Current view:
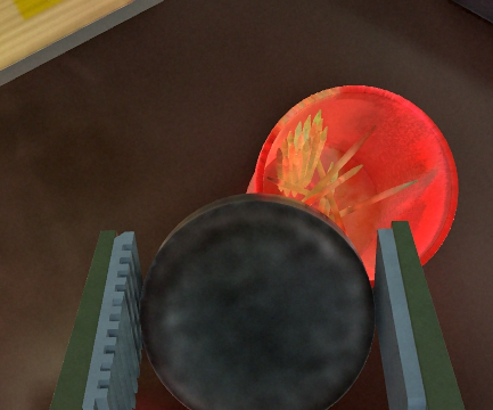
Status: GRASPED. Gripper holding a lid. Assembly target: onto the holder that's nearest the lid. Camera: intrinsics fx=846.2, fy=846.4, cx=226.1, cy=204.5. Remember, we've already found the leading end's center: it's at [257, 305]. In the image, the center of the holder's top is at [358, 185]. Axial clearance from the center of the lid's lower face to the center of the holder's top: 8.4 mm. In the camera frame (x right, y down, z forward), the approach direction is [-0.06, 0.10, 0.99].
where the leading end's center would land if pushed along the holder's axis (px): [254, 304]
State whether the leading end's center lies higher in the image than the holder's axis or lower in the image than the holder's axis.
lower
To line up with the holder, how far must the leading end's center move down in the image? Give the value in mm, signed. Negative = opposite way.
-29.0
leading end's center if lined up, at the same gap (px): [365, 181]
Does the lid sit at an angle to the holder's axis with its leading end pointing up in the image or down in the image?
up
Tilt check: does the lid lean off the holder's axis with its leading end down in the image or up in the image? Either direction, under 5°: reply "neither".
up
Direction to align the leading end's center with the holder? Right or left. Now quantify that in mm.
right, 25.8 mm
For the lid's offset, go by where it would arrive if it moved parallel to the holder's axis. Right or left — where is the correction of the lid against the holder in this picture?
Right
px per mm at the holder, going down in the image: 4.0
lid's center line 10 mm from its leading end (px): [256, 316]
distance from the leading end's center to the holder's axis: 38.8 mm
